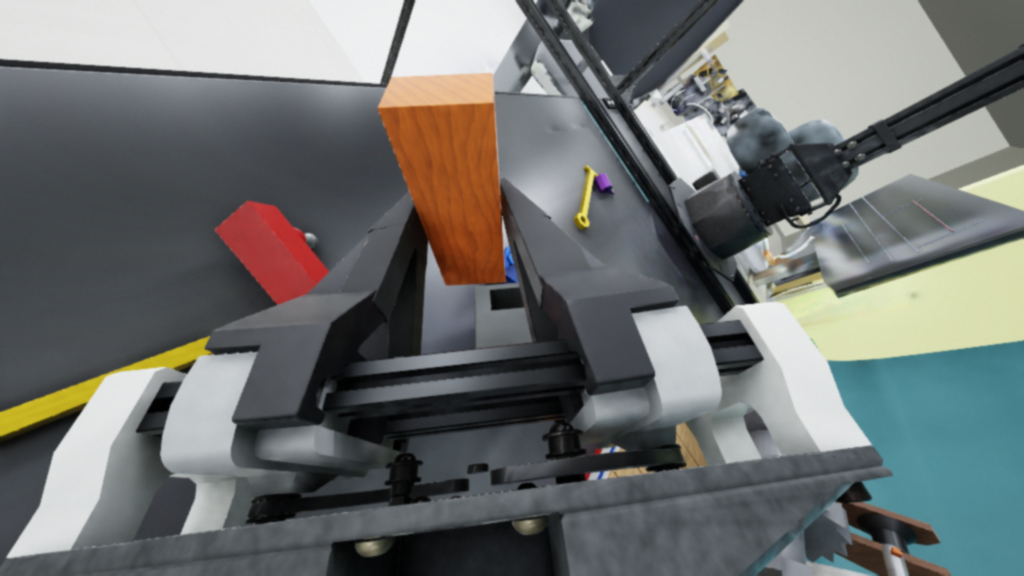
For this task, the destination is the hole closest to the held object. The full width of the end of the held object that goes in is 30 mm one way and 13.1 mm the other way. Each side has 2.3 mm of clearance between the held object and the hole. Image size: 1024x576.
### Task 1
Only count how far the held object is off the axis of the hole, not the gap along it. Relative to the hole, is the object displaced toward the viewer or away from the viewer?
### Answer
Toward the viewer

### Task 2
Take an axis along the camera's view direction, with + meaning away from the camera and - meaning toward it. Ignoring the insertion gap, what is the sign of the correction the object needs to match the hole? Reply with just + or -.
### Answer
+

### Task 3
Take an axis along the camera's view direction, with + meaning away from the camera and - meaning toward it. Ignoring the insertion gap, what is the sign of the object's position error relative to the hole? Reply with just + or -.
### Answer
-

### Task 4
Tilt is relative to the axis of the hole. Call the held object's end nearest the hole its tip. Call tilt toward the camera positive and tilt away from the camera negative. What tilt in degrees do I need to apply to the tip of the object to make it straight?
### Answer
+8.6°

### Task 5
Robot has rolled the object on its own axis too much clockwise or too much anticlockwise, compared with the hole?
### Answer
clockwise

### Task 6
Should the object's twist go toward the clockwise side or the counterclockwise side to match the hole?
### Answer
counterclockwise

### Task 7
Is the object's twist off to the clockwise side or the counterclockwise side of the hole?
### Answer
clockwise

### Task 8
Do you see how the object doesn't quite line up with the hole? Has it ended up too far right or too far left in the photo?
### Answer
It's ended up too far left.
